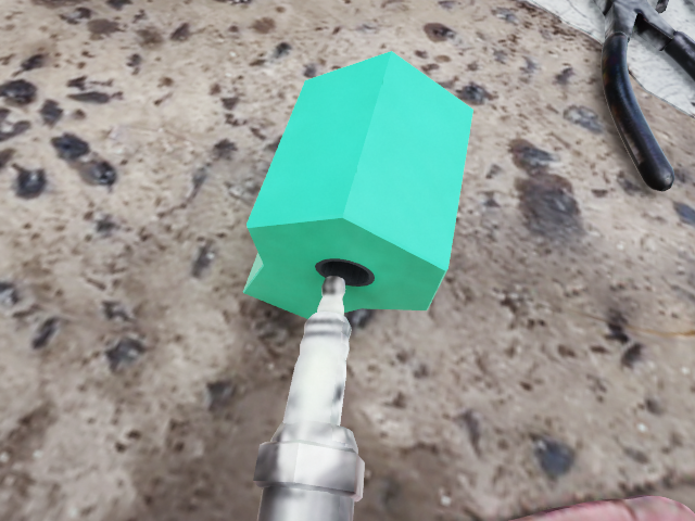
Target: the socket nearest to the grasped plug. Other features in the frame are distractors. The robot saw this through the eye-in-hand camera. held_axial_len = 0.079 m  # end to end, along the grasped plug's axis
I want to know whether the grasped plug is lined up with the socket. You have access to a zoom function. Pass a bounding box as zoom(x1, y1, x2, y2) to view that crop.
zoom(220, 160, 530, 470)
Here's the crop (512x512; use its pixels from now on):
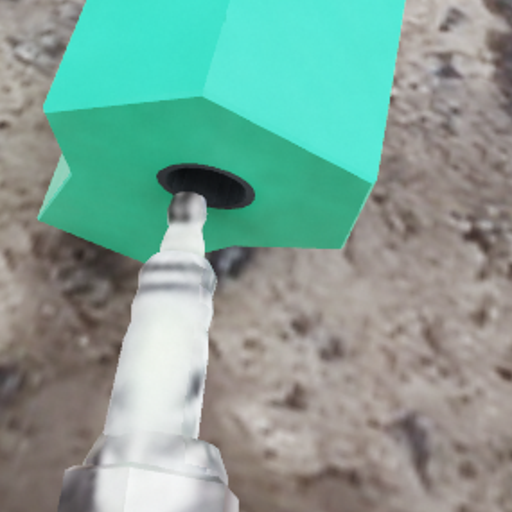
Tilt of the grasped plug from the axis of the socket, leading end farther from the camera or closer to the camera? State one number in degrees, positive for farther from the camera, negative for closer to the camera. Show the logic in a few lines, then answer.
If it were straight, the grasped plug would be seen about 68° from end-on
It's seen about 60° from end-on
Its rear end leans 68 - 60 = 8° closer to the camera, so its leading end points farther from the camera
Answer: 8
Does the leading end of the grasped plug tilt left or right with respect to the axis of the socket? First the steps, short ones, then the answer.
Leading end at [188, 200]
30 mm back along its center line: [157, 403]
If it were straight, that would be at [130, 404]
The difference has a component of 24.7 px right
At about 7.76 px/mm, that's 24.7 / 7.76 = 3.2 mm
Its rear end leans asin(3.2 / 30) = 6° that way, so its leading end points left
Answer: Left
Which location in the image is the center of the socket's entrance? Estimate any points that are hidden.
[205, 187]
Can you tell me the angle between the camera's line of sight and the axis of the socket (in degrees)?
67°
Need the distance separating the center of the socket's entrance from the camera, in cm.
10.5 cm
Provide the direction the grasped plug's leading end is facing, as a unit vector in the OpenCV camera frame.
[0.12, -0.83, 0.55]
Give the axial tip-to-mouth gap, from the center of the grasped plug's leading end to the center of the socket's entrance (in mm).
2.7 mm
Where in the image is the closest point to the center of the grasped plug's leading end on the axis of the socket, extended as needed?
[201, 203]
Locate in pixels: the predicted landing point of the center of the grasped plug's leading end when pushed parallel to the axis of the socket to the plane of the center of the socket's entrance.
[193, 184]
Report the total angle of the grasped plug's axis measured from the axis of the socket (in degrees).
11°
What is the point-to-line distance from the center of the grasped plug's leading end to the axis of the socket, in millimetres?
1.9 mm
